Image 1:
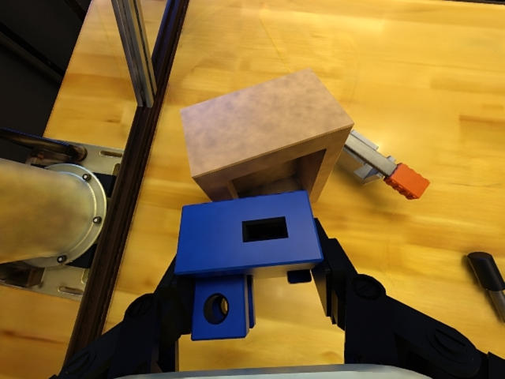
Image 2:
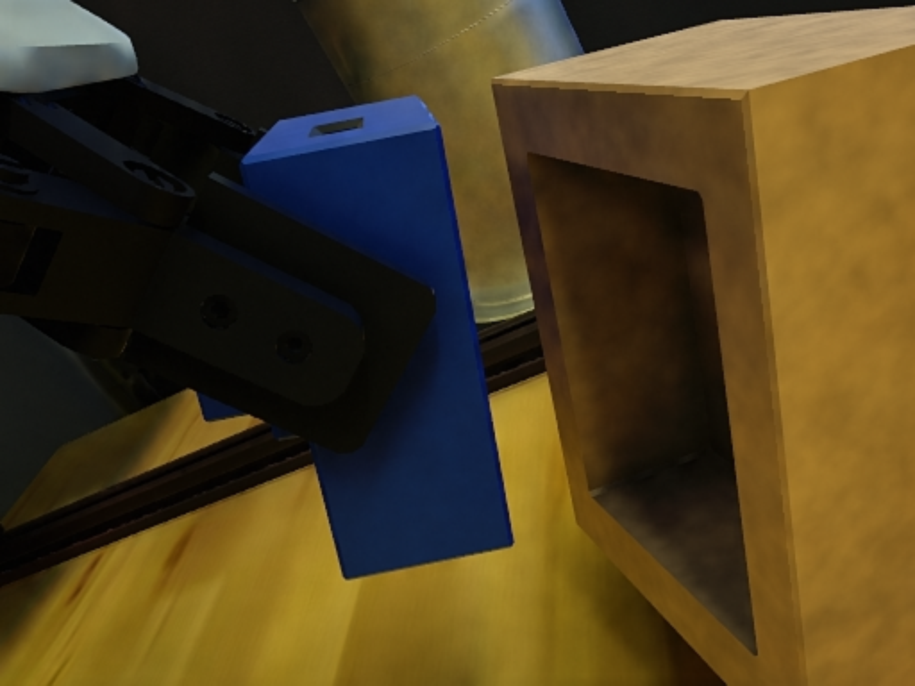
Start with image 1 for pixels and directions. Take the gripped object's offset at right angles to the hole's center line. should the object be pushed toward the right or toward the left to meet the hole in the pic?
toward the right
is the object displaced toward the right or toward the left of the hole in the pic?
toward the left
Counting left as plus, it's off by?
23 mm
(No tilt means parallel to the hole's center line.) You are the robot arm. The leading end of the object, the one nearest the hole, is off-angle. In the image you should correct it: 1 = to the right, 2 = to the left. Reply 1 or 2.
2
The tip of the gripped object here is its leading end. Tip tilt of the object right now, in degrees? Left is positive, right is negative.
-13°
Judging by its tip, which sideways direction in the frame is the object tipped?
Right
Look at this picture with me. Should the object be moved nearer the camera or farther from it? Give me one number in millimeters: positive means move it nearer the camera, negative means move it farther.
-19 mm
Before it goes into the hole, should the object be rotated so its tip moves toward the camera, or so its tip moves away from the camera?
It should be rotated so its tip moves toward the camera.
